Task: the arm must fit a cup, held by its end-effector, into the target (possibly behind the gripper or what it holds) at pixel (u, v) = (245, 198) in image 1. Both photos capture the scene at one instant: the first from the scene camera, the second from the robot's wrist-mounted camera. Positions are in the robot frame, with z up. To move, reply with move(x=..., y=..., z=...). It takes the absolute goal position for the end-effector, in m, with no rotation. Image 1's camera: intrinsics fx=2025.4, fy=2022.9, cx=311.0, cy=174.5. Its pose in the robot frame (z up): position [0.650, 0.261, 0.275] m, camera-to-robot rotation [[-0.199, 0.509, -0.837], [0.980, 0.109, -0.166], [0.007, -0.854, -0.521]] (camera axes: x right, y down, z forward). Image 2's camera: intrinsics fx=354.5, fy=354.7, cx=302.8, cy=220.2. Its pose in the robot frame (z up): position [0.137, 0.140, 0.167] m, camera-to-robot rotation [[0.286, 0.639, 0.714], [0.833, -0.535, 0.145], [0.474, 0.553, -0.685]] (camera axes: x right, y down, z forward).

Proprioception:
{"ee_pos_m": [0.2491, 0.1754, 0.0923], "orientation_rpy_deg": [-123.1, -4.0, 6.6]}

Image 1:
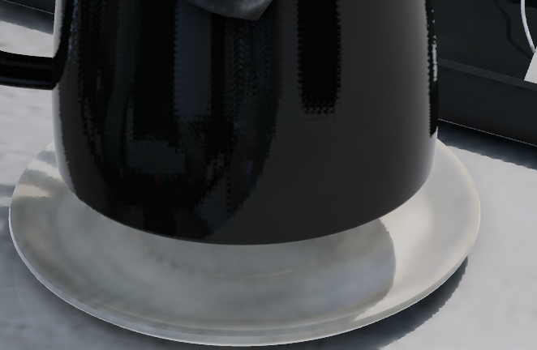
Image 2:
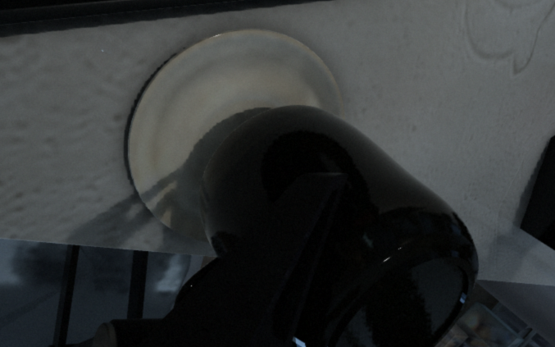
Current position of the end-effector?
[0.2491, 0.1754, 0.0923]

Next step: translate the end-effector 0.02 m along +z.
move(x=0.2491, y=0.1754, z=0.1123)
